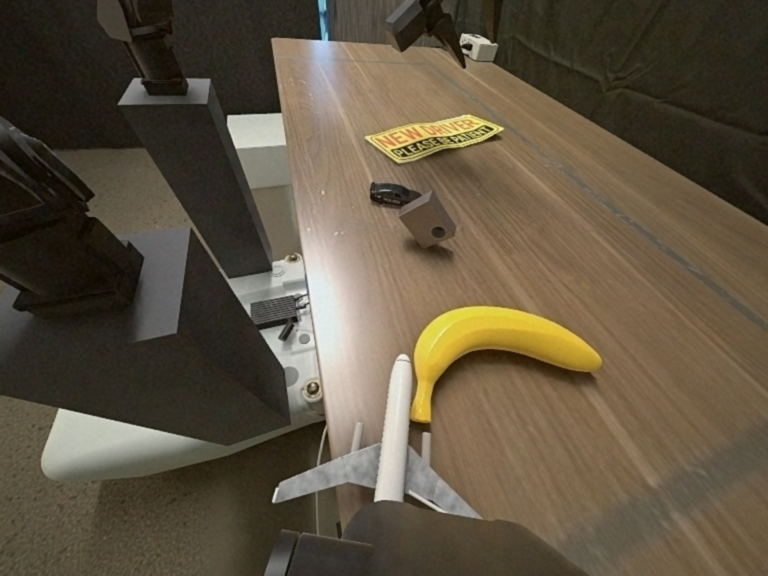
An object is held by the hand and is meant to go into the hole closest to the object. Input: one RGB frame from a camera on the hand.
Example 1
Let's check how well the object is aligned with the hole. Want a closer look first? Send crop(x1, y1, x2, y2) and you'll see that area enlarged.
crop(260, 150, 540, 430)
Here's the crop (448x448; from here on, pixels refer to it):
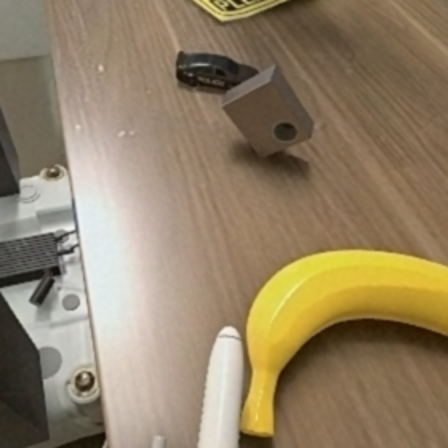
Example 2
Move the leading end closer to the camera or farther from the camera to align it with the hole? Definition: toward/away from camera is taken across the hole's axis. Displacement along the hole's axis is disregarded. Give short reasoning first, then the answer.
Leading end at [230, 326], hole at [285, 132]
Gap along the axis ≈ 151.1 mm
Pushed straight in, it lands at [286, 123]
Its miss has a component of 8.8 px closer to the camera
Scale that way ≈ 1.2 px/mm
Offset = 8.8 / 1.2 = 7.3 mm
So: farther
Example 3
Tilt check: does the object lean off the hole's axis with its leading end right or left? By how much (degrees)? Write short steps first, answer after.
Leading end at [230, 326]
30 mm back along its center line: [223, 396]
If it were straight, that would be at [211, 392]
The difference has a component of 12.4 px right
At about 2.46 px/mm, that's 12.4 / 2.46 = 5.0 mm
Its rear end leans asin(5.0 / 30) = 10° that way, so its leading end points left
So: left, 10°
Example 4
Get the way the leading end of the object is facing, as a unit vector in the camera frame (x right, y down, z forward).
[0.14, -0.82, 0.55]
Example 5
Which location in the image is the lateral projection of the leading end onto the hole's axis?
[229, 333]
